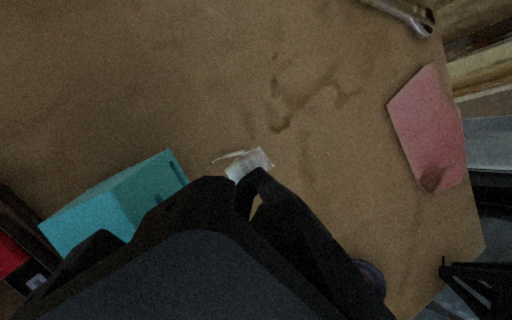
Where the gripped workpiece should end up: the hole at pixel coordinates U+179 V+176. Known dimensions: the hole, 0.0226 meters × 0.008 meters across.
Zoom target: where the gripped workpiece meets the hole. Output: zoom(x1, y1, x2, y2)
zoom(120, 110, 310, 300)
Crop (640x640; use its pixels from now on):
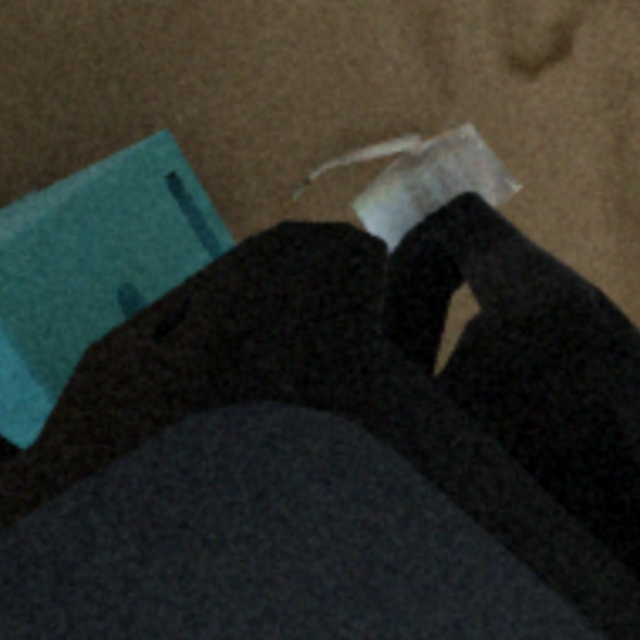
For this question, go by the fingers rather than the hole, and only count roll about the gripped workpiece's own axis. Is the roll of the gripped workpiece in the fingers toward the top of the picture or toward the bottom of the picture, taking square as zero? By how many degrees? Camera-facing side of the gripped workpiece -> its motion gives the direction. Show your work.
Across its leading end, its midline runs from [350, 203] to [391, 264]
Square in the fingers, that would run from [350, 205] to [390, 262]
So it's rolled about 7° toward the top of the picture
So: 7° up
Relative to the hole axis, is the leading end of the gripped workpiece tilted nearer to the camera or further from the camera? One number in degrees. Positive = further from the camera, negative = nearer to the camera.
-2
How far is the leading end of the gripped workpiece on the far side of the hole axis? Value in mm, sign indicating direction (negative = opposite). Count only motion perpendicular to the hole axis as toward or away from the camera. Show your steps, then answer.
Leading end at [371, 234], hole at [199, 225]
Gap along the axis ≈ 30.2 mm
Pushed straight in, it lands at [220, 307]
Its miss has a component of 18.3 px nearer to the camera
Scale that way ≈ 1.97 px/mm
Offset = 18.3 / 1.97 = 9.3 mm
So: -9.3
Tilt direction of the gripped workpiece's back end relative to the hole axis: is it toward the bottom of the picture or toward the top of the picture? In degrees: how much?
5° up
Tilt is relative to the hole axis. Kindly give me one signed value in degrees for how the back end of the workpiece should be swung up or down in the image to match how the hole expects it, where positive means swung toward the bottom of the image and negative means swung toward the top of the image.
+5°
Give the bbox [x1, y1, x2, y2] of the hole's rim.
[163, 168, 233, 282]
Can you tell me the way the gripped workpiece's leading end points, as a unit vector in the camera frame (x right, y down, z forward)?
[-0.85, 0.52, 0.01]
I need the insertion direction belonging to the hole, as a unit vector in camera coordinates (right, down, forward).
[-0.90, 0.44, 0.05]
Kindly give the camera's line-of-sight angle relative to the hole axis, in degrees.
70
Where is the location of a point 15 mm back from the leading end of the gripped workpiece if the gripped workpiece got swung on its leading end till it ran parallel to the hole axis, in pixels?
[447, 197]
